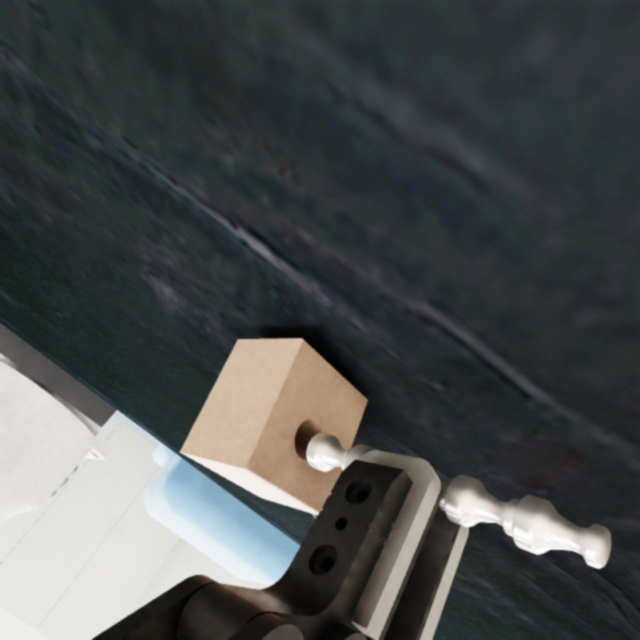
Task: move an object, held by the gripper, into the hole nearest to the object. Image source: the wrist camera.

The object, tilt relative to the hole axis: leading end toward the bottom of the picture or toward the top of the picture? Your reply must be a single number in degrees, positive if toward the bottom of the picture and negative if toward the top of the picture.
-6
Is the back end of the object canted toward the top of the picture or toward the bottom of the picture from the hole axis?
Down
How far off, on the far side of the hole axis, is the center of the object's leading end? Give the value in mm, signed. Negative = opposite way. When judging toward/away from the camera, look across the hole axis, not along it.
-8.5
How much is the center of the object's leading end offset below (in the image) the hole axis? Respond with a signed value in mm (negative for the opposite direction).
2.7
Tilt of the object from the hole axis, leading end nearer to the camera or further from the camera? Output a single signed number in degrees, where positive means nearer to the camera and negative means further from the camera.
-4
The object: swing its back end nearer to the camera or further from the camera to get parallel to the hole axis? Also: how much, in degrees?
Further, 4°
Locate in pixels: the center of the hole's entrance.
(308, 439)
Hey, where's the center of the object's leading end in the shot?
(319, 450)
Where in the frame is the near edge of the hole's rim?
(295, 436)
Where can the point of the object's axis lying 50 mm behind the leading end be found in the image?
(462, 499)
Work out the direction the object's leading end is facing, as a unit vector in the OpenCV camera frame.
[-0.67, -0.04, 0.74]
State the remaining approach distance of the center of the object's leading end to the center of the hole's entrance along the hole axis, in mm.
12.8 mm
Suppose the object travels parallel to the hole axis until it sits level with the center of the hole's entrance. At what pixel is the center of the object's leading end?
(289, 444)
